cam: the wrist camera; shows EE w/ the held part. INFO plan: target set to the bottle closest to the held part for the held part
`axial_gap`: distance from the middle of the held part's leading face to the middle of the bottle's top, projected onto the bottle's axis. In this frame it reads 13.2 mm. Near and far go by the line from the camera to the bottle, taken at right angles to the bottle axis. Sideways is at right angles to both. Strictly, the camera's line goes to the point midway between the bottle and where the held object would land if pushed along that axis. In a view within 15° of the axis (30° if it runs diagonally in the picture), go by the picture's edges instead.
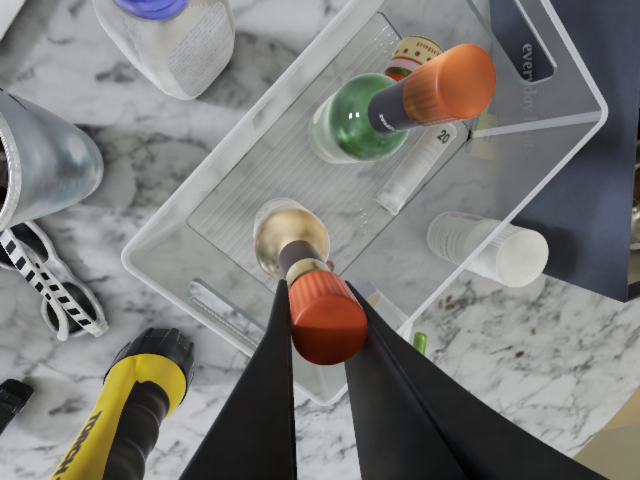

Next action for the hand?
Shift the held part 2.2 mm away from the viewer. Then guide it straight on.
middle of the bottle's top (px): (314, 292)
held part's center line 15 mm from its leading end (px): (326, 321)
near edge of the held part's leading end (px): (305, 273)
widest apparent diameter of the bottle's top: 50 px
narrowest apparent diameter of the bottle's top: 46 px
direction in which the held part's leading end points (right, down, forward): [-0.18, -0.22, 0.96]
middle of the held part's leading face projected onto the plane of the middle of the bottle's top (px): (312, 288)
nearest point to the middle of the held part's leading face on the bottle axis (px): (320, 306)
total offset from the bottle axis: 2.2 mm
